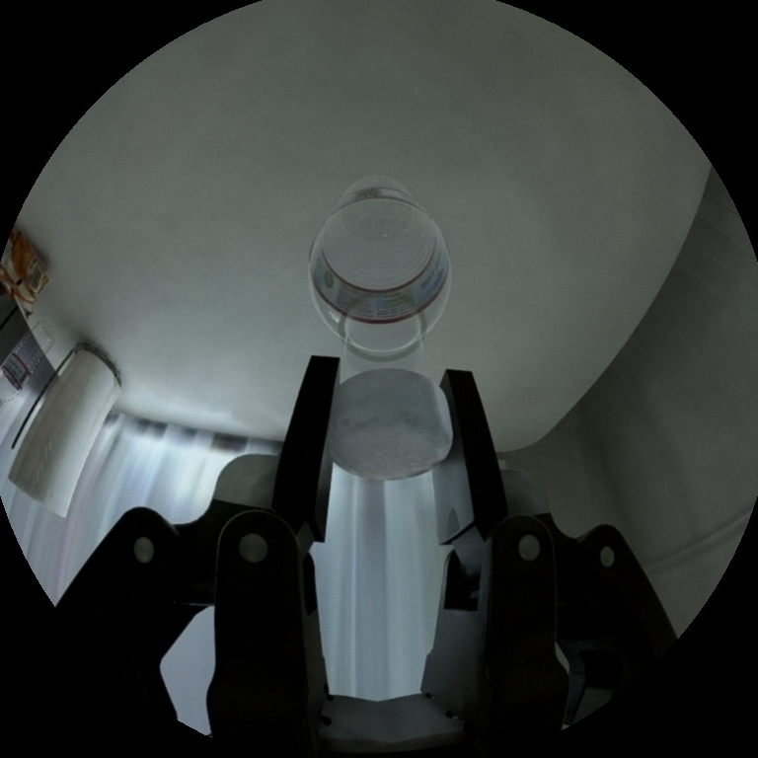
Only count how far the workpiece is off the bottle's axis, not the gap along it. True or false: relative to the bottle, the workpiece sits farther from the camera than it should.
True
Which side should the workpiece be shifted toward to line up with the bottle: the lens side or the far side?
the lens side
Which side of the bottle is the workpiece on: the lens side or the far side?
the far side
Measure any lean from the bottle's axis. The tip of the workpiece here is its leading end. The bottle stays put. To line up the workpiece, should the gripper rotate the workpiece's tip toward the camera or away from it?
Rotate the tip 5° toward the camera.
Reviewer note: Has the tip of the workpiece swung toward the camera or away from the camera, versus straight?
The tip has swung 5° away from the camera.
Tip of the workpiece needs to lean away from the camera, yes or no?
No
